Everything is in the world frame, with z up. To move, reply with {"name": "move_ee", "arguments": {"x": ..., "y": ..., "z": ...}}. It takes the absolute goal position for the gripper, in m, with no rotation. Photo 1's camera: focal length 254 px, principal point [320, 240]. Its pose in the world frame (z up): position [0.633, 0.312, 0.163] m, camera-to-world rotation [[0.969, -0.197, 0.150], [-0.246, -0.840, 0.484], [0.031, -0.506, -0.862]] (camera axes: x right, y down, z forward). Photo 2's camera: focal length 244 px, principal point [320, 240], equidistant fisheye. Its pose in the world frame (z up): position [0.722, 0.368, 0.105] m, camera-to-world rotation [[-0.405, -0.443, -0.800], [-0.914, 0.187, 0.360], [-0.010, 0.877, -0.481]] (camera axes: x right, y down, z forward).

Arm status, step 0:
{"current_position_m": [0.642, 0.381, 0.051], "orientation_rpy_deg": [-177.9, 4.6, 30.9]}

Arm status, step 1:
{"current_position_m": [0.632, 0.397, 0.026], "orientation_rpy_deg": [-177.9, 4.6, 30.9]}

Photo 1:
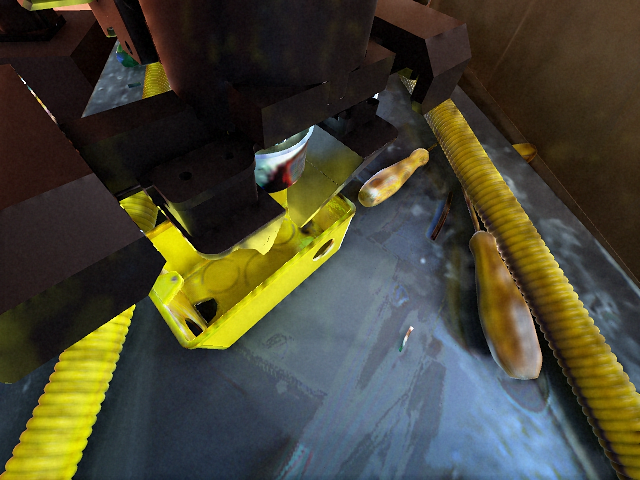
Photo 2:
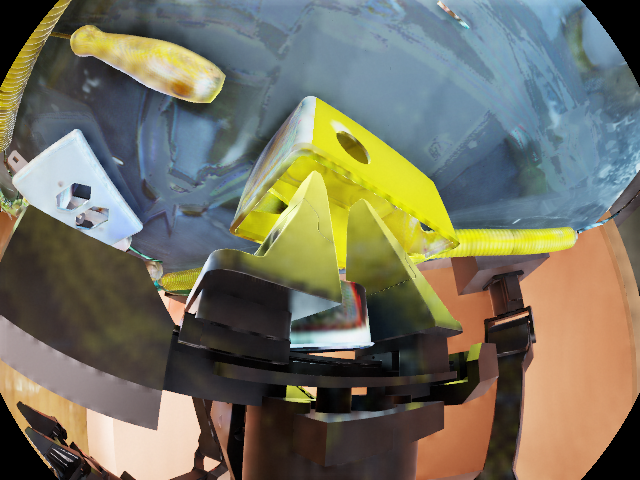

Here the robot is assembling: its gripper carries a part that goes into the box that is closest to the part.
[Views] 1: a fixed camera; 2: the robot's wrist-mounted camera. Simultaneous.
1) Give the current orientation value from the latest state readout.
[-177.9, 4.6, 30.9]
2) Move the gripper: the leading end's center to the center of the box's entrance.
{"name": "move_ee", "arguments": {"x": 0.616, "y": 0.384, "z": -0.006}}
